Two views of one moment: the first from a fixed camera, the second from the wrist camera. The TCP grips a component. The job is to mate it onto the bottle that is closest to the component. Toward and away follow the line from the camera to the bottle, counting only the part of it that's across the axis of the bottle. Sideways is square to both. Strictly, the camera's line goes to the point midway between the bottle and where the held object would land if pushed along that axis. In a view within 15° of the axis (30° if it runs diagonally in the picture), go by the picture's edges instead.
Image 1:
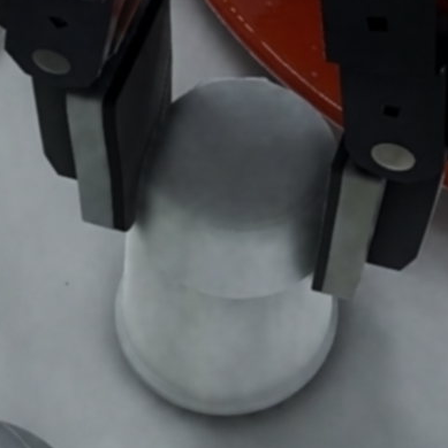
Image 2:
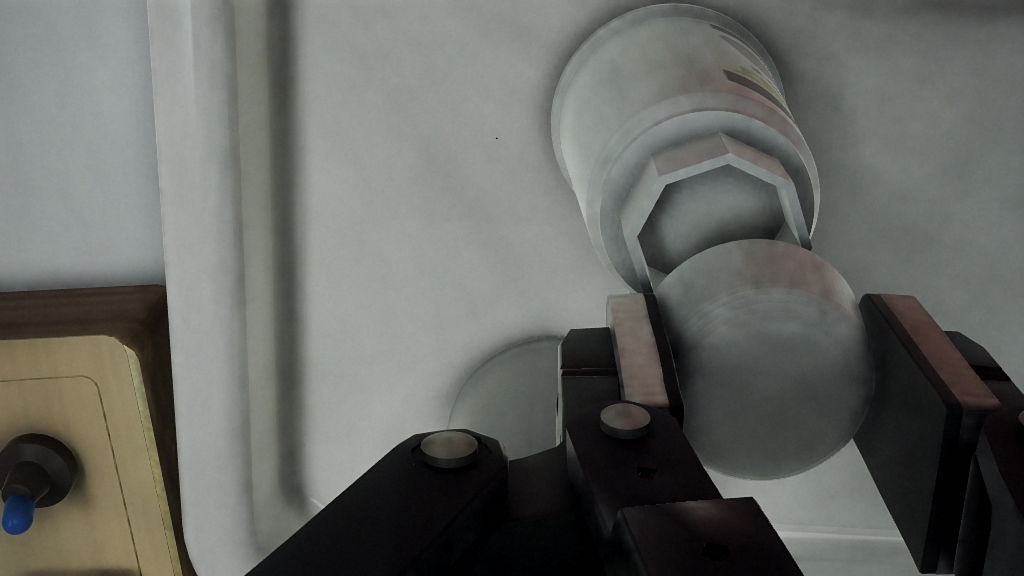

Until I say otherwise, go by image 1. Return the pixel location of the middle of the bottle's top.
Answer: (237, 139)

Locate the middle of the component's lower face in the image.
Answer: (239, 203)

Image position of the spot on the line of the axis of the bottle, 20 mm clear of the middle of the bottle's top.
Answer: (241, 69)

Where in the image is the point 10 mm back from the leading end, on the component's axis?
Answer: (241, 170)

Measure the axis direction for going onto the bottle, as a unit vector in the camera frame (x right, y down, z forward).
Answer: [-0.12, 0.55, 0.83]

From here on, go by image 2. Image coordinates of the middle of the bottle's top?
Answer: (718, 243)

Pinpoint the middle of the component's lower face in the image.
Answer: (749, 345)

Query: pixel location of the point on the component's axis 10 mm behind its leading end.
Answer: (761, 376)

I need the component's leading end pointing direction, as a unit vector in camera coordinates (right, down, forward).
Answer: [0.01, -0.38, 0.92]

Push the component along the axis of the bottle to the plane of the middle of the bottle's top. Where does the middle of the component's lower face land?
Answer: (743, 331)

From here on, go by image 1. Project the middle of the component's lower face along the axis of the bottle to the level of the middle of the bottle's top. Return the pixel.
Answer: (238, 217)

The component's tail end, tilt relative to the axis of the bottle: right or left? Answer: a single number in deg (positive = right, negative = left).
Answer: 0.0

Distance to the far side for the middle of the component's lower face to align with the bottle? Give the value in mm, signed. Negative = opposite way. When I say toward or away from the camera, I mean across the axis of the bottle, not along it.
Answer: 14.5

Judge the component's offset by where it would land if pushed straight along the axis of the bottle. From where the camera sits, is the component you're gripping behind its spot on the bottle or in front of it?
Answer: In front

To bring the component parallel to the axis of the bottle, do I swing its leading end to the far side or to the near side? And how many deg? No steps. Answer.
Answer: far side, 0.4°
